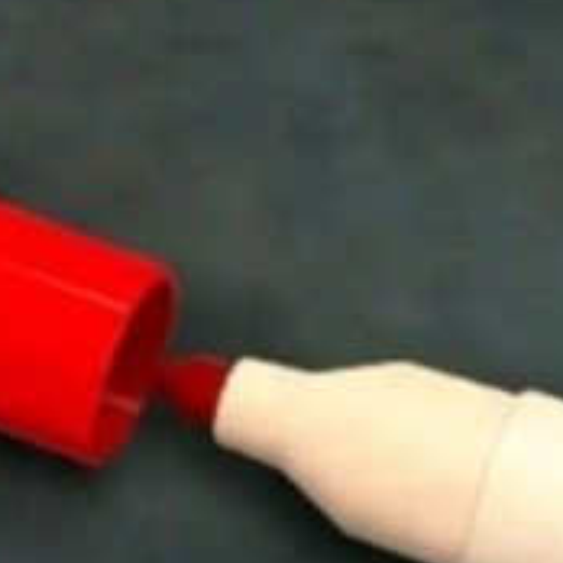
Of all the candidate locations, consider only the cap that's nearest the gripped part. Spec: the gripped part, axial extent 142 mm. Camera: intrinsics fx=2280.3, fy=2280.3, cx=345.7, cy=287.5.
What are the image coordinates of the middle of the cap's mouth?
[134, 368]
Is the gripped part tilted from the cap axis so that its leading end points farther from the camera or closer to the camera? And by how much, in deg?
farther, 3.8°
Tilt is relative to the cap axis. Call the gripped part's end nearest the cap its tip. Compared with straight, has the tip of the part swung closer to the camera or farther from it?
farther
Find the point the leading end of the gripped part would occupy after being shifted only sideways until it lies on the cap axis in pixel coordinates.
[156, 376]
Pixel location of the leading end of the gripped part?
[156, 375]
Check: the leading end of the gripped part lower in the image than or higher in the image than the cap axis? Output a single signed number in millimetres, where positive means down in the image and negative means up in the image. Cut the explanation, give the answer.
0
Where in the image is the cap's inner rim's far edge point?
[154, 376]
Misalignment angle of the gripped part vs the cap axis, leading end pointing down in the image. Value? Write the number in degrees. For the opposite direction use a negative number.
2.2
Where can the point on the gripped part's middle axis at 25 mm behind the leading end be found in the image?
[481, 483]
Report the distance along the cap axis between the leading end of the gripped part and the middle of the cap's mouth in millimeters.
2 mm
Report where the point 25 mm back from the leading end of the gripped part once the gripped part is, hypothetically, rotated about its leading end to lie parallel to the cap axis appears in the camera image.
[479, 497]
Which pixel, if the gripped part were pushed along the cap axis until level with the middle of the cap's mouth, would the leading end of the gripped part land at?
[134, 366]
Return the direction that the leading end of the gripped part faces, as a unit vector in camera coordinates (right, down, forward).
[-0.93, -0.29, 0.23]
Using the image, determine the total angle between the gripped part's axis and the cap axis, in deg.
4.4°
